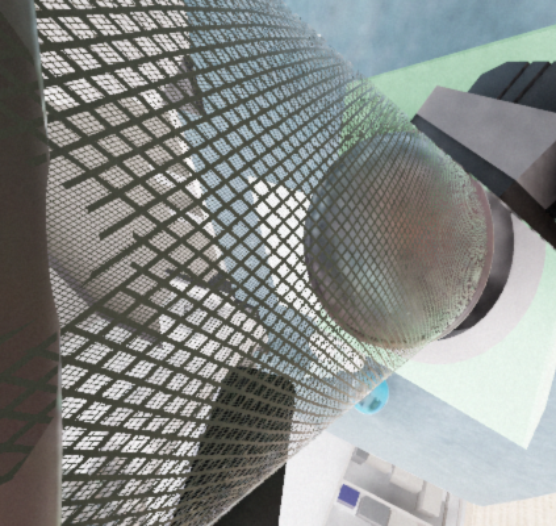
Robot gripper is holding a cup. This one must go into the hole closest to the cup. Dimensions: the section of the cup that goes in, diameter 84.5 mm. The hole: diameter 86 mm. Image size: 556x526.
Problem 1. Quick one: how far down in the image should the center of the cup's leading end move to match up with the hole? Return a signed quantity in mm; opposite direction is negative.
+0.6
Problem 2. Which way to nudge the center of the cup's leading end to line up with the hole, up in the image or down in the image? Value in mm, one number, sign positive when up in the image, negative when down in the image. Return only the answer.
-0.6
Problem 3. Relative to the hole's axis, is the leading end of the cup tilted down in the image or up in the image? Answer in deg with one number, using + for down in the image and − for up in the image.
-0.7
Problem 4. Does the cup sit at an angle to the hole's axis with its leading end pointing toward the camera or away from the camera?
away
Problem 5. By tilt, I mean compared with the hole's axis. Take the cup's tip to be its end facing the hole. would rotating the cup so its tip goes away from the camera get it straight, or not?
no
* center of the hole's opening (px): x=413, y=246
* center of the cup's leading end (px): x=383, y=243
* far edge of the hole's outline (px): x=348, y=242
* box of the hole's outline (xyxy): [348, 148, 513, 340]
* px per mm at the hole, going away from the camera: 1.8
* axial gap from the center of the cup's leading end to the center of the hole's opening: 20.9 mm
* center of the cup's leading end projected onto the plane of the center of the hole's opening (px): x=411, y=244
